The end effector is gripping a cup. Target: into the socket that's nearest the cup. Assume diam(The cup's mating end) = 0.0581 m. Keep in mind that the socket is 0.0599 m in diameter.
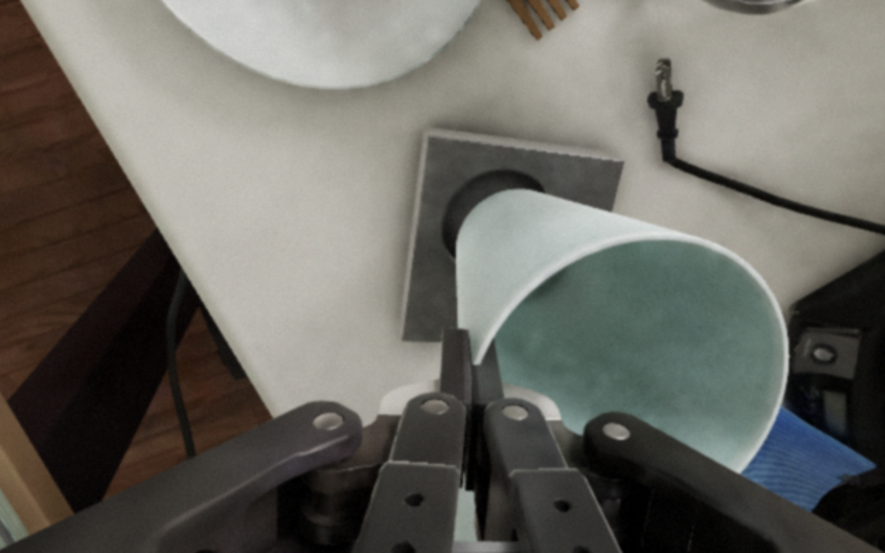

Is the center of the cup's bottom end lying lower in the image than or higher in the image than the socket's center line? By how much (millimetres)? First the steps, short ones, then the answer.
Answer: Leading end at [514, 246], socket at [500, 226]
Gap along the axis ≈ 26.7 mm
Pushed straight in, it lands at [501, 227]
Its miss has a component of 0.5 px toward the bottom of the picture
Scale that way ≈ 1.83 px/mm
Offset = 0.5 / 1.83 = 0.3 mm
So: Lower, 0.3 mm

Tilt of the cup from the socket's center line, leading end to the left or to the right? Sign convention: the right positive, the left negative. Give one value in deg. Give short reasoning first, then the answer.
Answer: Leading end at [514, 246]
50 mm back along its center line: [545, 286]
If it were straight, that would be at [546, 295]
The difference has a component of 1.3 px to the left
At about 2.49 px/mm, that's 1.3 / 2.49 = 0.5 mm
Its rear end leans asin(0.5 / 50) = 1° that way, so its leading end points to the right
So: 1

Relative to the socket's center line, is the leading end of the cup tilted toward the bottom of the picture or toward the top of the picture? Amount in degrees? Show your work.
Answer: Leading end at [514, 246]
50 mm back along its center line: [545, 286]
If it were straight, that would be at [546, 295]
The difference has a component of 9.6 px toward the top of the picture
At about 2.31 px/mm, that's 9.6 / 2.31 = 4.2 mm
Its rear end leans asin(4.2 / 50) = 5° that way, so its leading end points toward the bottom of the picture
So: Down, 5 deg
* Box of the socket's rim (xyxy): [441, 169, 556, 279]
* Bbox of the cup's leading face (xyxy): [455, 188, 571, 301]
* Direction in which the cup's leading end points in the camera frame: [-0.22, -0.29, 0.93]
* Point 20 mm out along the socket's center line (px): [509, 241]
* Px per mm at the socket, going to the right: 1.9
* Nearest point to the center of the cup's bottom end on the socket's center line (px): [512, 246]
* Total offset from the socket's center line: 1.0 mm
